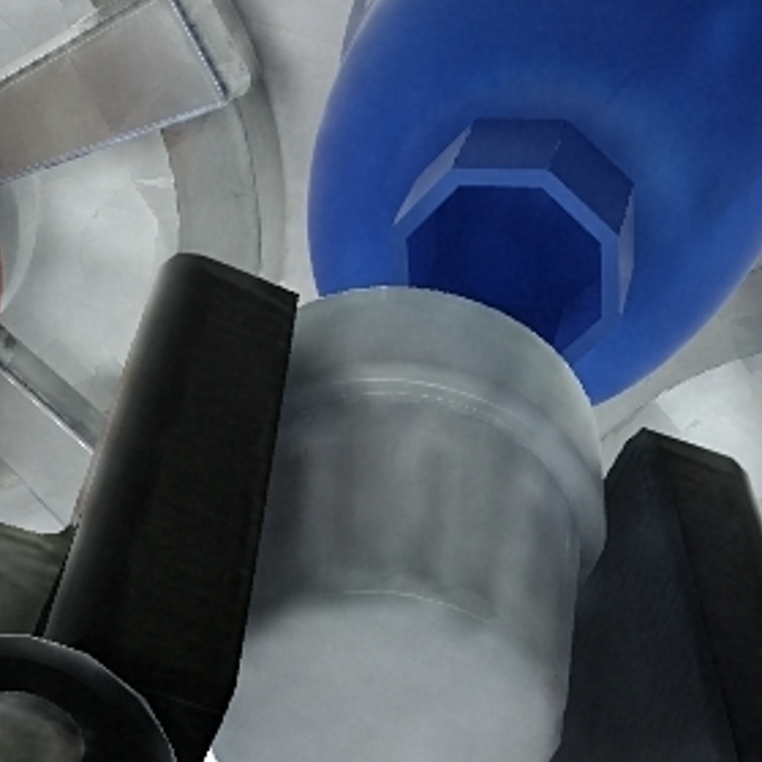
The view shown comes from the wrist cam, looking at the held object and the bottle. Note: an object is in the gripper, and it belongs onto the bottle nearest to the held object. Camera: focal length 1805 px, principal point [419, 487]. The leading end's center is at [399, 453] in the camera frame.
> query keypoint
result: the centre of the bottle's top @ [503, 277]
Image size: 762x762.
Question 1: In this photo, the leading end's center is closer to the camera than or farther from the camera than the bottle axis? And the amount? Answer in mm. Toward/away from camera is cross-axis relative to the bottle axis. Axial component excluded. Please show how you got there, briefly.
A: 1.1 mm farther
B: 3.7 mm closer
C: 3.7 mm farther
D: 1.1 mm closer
Leading end at [399, 453], bottle at [503, 277]
Gap along the axis ≈ 35.7 mm
Pushed straight on, it lands at [498, 228]
Its miss has a component of 43.0 px closer to the camera
Scale that way ≈ 11.56 px/mm
Offset = 43.0 / 11.56 = 3.7 mm
=> B
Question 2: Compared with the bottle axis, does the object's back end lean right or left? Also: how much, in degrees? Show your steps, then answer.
Leading end at [399, 453]
20 mm back along its center line: [383, 679]
If it were straight, that would be at [317, 641]
The difference has a component of 75.5 px right
At about 18.97 px/mm, that's 75.5 / 18.97 = 4.0 mm
Its back end leans asin(4.0 / 20) = 12° that way, so its leading end points left
=> Right, 12 deg
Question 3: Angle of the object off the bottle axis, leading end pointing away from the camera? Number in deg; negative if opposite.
-3
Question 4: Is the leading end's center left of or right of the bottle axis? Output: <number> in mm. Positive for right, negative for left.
-1.8
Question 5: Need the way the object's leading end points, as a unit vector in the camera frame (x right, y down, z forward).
[0.04, -0.61, 0.79]
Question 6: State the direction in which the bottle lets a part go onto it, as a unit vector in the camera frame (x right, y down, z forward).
[0.21, -0.51, 0.84]
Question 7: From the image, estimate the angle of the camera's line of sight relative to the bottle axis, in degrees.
26 deg
